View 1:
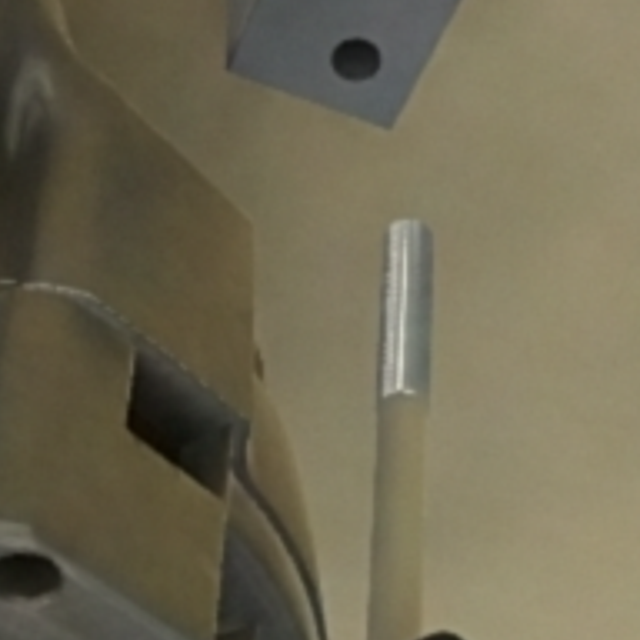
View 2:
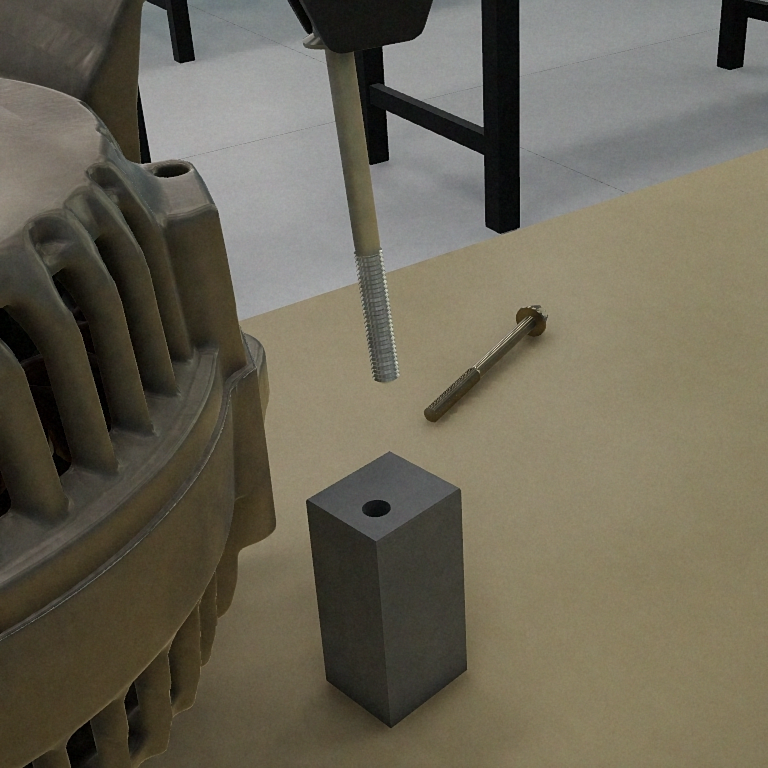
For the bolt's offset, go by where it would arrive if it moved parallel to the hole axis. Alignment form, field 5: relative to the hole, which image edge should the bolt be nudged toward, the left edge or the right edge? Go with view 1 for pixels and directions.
Left edge
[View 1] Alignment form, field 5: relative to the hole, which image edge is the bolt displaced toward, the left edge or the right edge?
Right edge
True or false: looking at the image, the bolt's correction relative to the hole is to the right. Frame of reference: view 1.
False
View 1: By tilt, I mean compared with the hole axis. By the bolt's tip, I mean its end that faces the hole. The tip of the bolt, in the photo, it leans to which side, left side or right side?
right
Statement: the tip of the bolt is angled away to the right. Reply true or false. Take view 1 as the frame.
true
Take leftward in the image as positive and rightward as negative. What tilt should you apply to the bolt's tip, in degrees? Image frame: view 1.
4°
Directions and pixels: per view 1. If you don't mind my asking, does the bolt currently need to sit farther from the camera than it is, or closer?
closer
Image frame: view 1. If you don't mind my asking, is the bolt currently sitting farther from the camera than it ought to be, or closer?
farther
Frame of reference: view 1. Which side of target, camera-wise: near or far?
Far.
